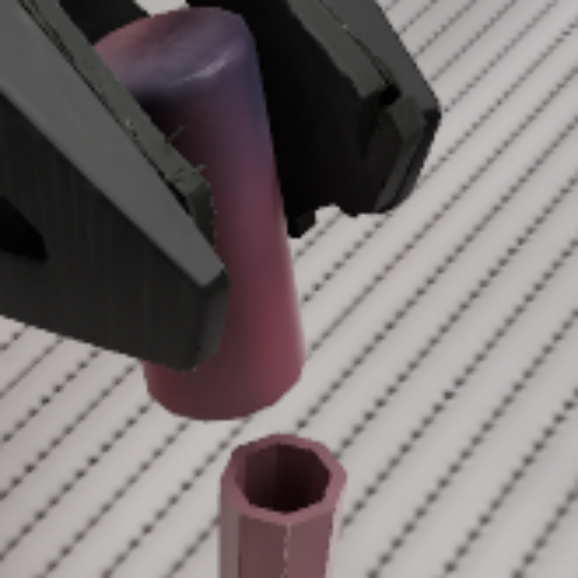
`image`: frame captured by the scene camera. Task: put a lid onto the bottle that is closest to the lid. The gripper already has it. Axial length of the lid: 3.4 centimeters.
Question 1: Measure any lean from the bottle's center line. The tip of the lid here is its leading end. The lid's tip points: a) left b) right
b
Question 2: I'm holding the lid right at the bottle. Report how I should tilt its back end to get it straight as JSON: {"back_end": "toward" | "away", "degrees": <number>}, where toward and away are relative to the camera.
{"back_end": "toward", "degrees": 2}
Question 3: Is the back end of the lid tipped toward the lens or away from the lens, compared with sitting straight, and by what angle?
Away from the lens, 2°
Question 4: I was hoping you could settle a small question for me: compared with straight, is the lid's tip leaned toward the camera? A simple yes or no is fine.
Yes
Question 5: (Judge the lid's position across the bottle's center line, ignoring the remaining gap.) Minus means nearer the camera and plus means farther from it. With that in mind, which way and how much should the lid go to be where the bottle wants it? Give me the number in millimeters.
-9.0 mm
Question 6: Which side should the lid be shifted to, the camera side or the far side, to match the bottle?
The camera side, 9.0 mm.
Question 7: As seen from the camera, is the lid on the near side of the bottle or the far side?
far
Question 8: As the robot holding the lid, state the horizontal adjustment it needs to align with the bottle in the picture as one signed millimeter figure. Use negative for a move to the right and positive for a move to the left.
-6.1 mm
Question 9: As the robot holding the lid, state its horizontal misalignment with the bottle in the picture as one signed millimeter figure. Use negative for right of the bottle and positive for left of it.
+6.1 mm
